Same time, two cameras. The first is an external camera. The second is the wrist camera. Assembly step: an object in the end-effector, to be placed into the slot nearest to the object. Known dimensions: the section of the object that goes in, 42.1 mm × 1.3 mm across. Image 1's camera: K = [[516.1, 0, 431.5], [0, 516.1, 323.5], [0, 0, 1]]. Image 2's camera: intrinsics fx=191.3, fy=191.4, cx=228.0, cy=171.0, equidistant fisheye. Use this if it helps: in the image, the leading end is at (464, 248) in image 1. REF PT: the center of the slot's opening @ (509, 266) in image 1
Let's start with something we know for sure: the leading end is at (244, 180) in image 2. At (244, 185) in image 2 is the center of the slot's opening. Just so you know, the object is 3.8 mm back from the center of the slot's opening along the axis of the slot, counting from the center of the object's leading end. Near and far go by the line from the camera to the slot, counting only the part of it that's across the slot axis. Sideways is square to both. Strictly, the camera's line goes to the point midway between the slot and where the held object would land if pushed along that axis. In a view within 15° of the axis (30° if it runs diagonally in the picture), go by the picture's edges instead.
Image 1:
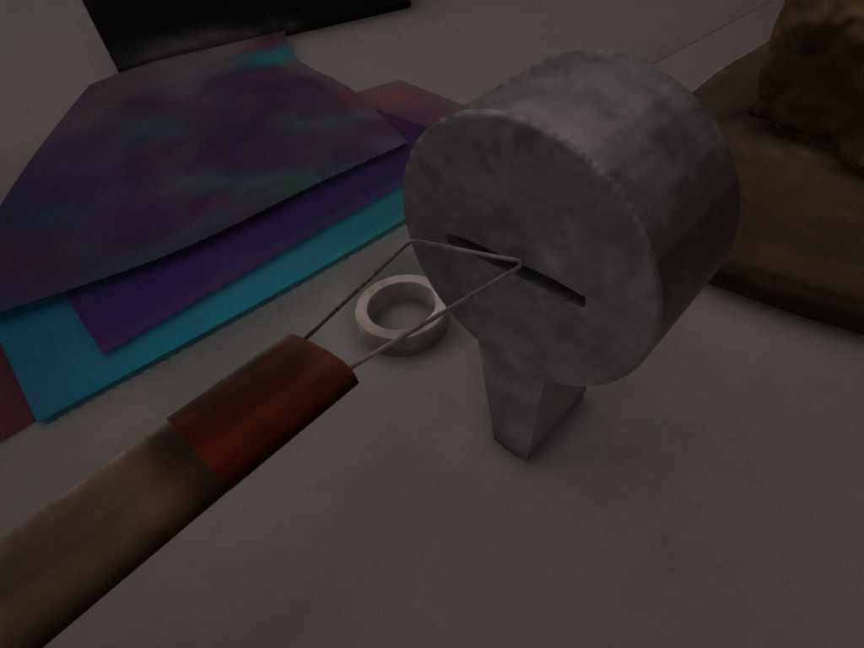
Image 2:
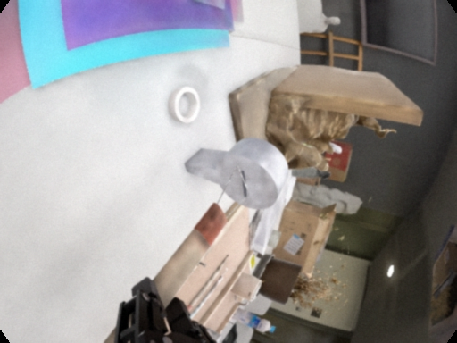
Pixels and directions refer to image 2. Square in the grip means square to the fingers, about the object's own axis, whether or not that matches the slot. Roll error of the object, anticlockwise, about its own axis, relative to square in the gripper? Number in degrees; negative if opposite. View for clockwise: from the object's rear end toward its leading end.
-8
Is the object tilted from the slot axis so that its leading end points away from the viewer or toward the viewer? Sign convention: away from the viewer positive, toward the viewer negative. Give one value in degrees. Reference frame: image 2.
-1
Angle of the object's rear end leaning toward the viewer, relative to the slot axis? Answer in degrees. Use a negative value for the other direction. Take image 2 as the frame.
-1
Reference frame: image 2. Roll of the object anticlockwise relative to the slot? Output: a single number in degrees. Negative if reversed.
+14
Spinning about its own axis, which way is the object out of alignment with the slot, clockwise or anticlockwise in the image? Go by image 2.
It's out anticlockwise.
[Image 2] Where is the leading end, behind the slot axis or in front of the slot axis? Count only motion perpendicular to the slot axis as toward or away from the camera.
in front
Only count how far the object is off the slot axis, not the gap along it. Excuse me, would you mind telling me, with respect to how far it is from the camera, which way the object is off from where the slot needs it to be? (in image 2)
Too near the camera
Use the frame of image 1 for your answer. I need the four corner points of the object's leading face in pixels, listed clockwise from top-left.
(414, 237), (525, 259), (526, 262), (415, 240)
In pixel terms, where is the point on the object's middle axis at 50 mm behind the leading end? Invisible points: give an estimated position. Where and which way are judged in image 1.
(321, 360)
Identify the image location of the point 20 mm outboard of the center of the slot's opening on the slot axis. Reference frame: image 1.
(460, 307)
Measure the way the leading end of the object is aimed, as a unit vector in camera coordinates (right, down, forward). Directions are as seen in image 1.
[0.67, -0.57, 0.47]
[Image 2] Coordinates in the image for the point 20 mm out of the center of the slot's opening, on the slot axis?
(236, 197)
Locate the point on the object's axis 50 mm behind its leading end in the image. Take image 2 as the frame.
(220, 213)
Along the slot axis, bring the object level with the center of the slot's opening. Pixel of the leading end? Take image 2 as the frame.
(245, 178)
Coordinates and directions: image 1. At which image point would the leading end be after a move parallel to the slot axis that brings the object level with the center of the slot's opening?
(473, 241)
